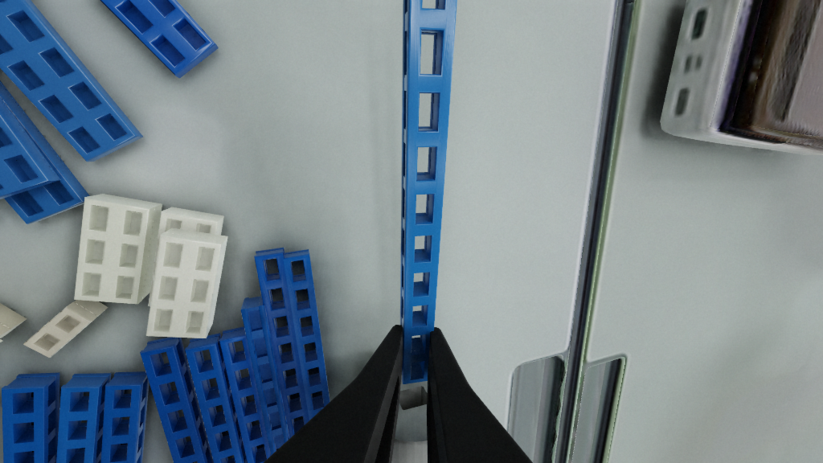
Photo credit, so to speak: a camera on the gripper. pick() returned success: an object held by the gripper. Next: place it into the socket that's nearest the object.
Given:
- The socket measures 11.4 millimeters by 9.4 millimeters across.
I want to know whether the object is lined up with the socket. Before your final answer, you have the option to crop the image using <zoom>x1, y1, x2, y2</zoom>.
<zoom>350, 273, 540, 463</zoom>
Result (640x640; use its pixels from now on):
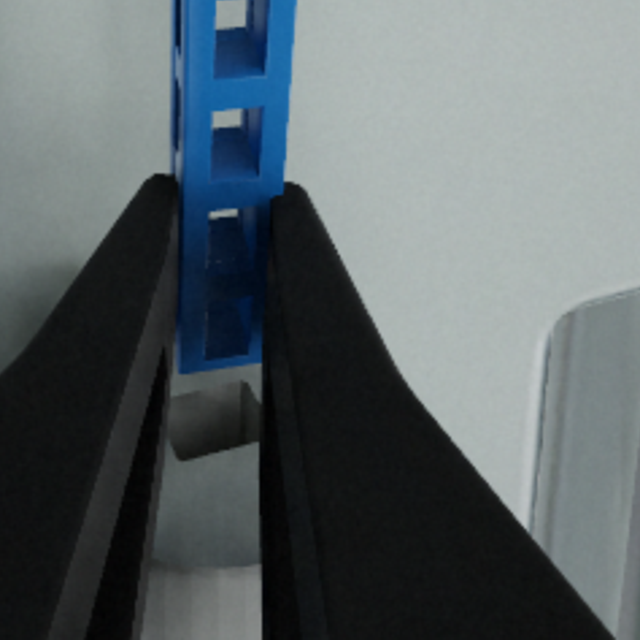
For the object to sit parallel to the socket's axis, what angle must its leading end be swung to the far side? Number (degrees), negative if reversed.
-12.8
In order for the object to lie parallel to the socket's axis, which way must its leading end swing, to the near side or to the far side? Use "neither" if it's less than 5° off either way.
near side
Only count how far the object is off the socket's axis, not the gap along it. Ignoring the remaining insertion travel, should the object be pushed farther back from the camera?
Yes.
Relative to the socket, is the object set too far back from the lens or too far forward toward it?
Too far forward toward the lens, 3.0 mm.
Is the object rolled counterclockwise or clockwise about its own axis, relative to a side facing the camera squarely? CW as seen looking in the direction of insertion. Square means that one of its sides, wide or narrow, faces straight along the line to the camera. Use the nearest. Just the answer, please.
counterclockwise
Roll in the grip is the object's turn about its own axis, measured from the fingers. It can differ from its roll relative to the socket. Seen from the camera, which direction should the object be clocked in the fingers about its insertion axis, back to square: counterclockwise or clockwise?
clockwise
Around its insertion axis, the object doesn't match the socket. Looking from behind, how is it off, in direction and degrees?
Clockwise by 9.2°
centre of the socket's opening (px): (213, 418)
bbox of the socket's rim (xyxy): [152, 379, 278, 462]
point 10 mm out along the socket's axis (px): (215, 339)
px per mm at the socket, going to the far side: 6.7
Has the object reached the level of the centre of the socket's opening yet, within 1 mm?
no
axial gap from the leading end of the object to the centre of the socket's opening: 12.4 mm
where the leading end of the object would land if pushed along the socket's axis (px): (216, 439)
